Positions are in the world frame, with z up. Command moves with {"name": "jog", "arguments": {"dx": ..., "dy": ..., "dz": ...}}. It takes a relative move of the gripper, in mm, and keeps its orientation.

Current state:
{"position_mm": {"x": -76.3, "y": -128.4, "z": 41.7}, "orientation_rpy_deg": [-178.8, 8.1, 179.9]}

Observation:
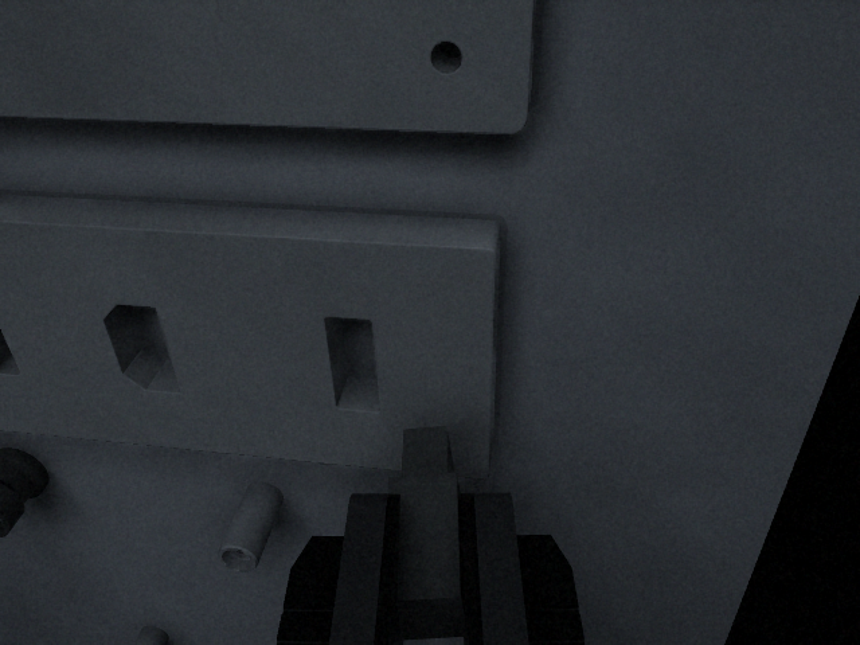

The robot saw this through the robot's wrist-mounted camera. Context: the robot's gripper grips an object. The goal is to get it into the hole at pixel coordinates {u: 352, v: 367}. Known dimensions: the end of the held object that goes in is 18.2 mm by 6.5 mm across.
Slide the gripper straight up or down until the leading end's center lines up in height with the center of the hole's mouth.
{"name": "jog", "arguments": {"dx": 0.0, "dy": 0.0, "dz": -11.2}}
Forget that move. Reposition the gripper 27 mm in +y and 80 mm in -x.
{"name": "jog", "arguments": {"dx": -80.0, "dy": 27.0, "dz": 0.0}}
